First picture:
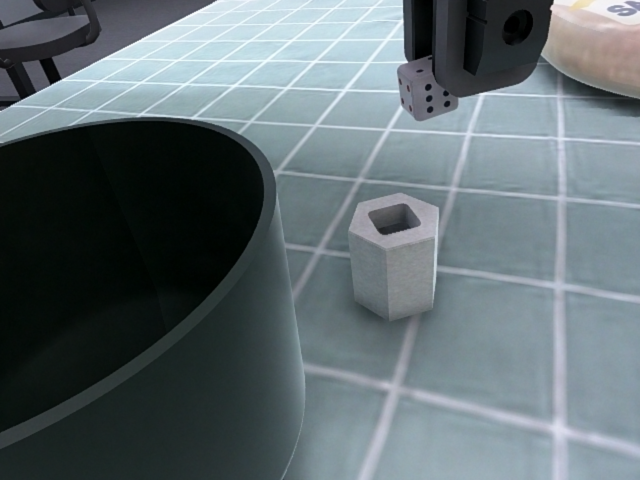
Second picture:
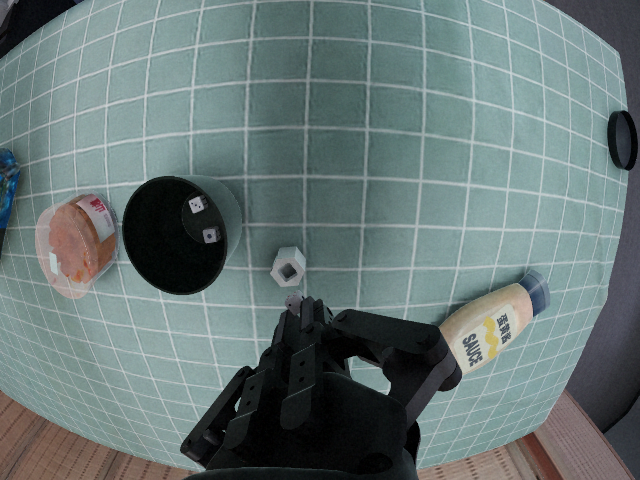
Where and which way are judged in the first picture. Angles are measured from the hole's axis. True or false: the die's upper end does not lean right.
true

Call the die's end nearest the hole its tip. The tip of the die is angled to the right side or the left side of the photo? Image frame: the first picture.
It is angled to the right side.

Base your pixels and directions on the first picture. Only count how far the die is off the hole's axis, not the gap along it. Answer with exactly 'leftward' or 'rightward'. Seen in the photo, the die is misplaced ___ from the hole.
rightward

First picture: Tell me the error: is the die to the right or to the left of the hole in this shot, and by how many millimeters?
To the right, 9.1 millimeters

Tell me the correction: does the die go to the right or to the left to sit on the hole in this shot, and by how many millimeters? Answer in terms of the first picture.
To the left, 9.1 millimeters

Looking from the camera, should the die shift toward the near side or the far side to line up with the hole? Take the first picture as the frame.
Near side

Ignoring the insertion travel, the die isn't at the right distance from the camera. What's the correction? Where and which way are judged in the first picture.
Bring it closer to the camera.
